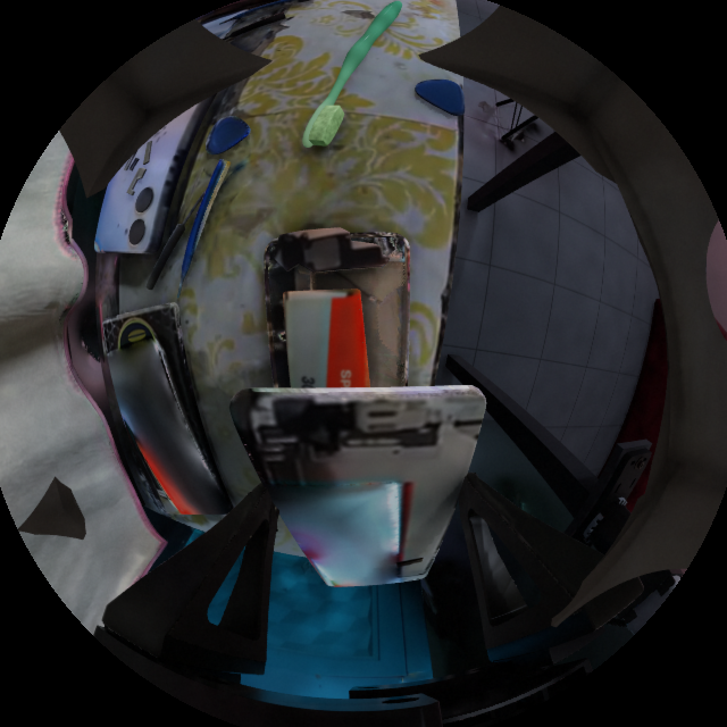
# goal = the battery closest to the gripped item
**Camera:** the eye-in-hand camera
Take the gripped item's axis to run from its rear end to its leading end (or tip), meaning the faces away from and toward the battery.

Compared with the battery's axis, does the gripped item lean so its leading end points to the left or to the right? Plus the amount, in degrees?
4° left
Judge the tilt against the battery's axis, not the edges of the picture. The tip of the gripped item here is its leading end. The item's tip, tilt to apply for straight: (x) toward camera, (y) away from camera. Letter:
y
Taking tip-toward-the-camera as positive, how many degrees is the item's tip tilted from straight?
8 degrees
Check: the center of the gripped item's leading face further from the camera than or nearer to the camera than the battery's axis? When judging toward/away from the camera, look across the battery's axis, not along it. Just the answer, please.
further
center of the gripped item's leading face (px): [366, 530]
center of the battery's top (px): [334, 408]
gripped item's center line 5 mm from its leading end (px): [367, 539]
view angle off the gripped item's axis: 61°
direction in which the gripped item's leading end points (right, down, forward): [-0.05, -0.42, 0.91]
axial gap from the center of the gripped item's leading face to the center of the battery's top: 50.3 mm
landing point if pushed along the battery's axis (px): [366, 467]
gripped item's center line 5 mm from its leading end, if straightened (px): [366, 538]
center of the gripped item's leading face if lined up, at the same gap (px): [320, 464]
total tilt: 9°
